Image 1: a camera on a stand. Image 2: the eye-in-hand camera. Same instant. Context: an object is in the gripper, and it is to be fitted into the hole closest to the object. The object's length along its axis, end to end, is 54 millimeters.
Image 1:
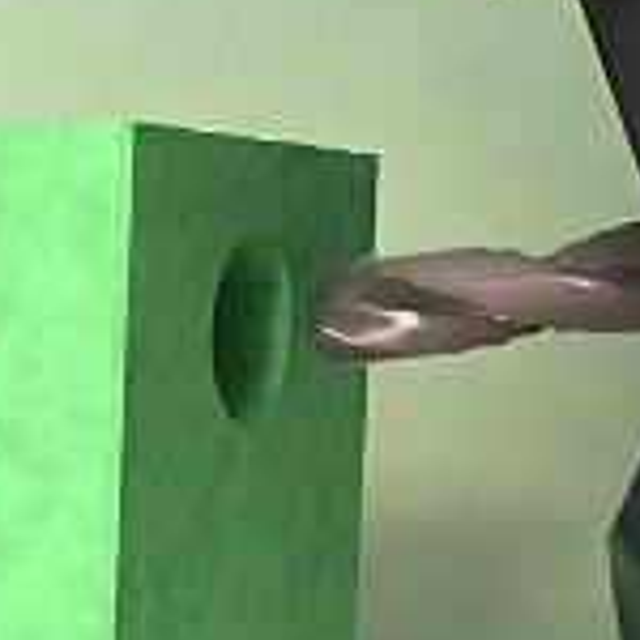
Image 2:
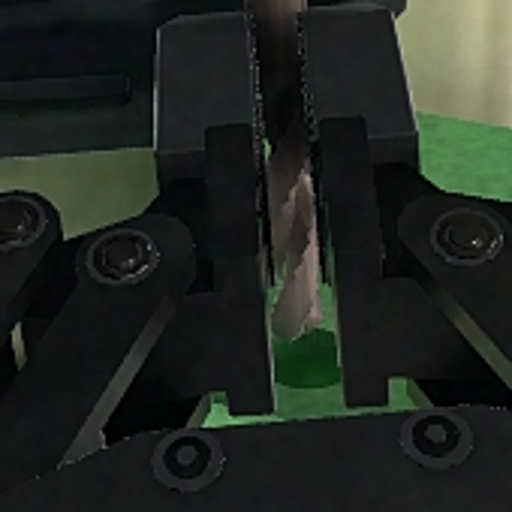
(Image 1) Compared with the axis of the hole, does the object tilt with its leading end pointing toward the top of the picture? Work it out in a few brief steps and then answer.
Leading end at (301, 321)
10 mm back along its center line: (489, 296)
If it were straight, that would be at (487, 329)
The difference has a component of 32.8 px toward the top of the picture
At about 19.55 px/mm, that's 32.8 / 19.55 = 1.7 mm
Its rear end leans asin(1.7 / 10) = 10° that way, so its leading end points toward the bottom of the picture
=> no
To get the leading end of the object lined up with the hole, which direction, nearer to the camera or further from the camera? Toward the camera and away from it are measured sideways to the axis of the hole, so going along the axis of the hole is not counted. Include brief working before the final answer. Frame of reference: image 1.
Image 1: leading end at (301, 321), hole at (253, 327)
Image 2: leading end at (297, 335), hole at (304, 356)
Let g be the gap along the axis, d the offset away from image 1's camera, and s the offset downward in image 1
s ≈ -0.5 mm
In image 1 it looks 2.6 mm out along the axis: 0.91 g + 0.4 d = 2.6
In image 2 it looks -0.7 mm across the axis (right is positive): -0.97 d + 0.26 s = -0.7
Solving: g = 2.6 mm, d = 0.6 mm
=> nearer
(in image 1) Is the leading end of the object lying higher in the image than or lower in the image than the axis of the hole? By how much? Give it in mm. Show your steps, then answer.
Leading end at (301, 321), hole at (253, 327)
Gap along the axis ≈ 2.5 mm
Pushed straight in, it lands at (258, 319)
Its miss has a component of 8.7 px toward the top of the picture
Scale that way ≈ 18.33 px/mm
Offset = 8.7 / 18.33 = 0.5 mm
=> higher, 0.5 mm
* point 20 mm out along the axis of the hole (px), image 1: (636, 345)
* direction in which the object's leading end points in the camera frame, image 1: [-0.83, 0.10, 0.55]
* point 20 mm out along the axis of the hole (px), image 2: (313, 172)
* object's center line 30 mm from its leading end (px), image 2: (280, 76)
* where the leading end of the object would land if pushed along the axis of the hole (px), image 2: (296, 358)
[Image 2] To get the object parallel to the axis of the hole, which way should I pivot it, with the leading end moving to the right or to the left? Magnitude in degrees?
left, 5°
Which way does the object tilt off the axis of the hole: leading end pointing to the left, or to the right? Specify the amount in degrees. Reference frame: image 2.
right, 5°
